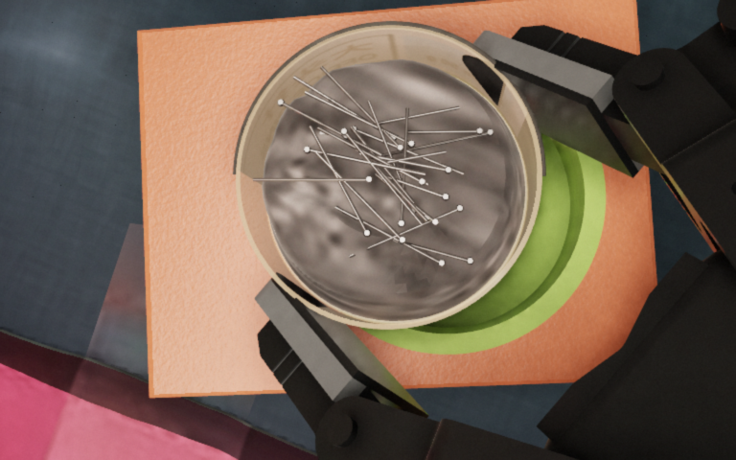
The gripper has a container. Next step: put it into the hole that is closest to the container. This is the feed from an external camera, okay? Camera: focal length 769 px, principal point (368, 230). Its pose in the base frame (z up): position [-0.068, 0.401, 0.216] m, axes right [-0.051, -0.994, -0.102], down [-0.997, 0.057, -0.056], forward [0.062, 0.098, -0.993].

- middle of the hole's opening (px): (445, 196)
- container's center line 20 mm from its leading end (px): (387, 177)
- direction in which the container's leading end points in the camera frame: [0.10, 0.09, 0.99]
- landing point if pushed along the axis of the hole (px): (396, 194)
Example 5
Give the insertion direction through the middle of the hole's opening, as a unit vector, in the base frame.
[0.00, 0.00, -1.00]
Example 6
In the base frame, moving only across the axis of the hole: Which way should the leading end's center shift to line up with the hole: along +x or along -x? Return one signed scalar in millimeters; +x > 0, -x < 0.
-1.1
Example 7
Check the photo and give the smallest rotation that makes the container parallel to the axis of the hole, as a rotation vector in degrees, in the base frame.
[0, -2, 0]
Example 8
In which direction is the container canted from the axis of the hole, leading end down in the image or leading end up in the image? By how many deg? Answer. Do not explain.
2 deg down
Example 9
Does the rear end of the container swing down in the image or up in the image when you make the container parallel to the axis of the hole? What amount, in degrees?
2 deg down
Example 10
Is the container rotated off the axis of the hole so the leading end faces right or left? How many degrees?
0 deg
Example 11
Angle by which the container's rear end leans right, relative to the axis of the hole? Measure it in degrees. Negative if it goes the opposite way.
0
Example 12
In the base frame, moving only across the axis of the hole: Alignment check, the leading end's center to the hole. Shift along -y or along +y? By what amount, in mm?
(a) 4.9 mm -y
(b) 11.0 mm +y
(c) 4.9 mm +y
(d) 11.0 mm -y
d
